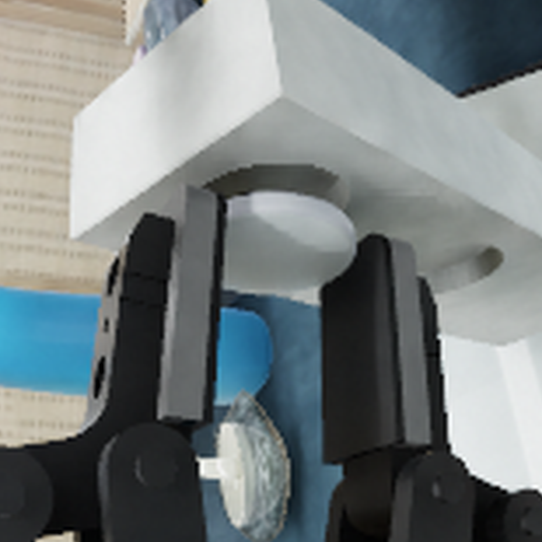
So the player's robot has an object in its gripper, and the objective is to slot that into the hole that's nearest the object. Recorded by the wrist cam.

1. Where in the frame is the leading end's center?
(270, 219)
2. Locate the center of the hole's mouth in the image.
(267, 207)
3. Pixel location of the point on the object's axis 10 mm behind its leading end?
(271, 268)
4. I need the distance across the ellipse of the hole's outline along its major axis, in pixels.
167 px
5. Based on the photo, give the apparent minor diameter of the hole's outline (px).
78 px
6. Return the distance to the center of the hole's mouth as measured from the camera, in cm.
13.0 cm
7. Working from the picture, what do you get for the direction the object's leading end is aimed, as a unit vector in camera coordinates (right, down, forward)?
[-0.03, -0.77, 0.64]
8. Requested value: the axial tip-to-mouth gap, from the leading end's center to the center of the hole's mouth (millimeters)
3.3 mm
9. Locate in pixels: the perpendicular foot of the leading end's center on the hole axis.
(269, 223)
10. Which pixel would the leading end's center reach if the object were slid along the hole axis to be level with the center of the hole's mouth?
(267, 203)
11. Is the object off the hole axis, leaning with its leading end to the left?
No
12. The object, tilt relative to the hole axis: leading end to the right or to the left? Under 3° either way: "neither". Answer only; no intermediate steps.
Right
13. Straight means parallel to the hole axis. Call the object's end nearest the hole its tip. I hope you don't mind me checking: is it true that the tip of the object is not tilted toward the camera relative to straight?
Yes
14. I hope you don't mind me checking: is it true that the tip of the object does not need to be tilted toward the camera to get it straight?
No
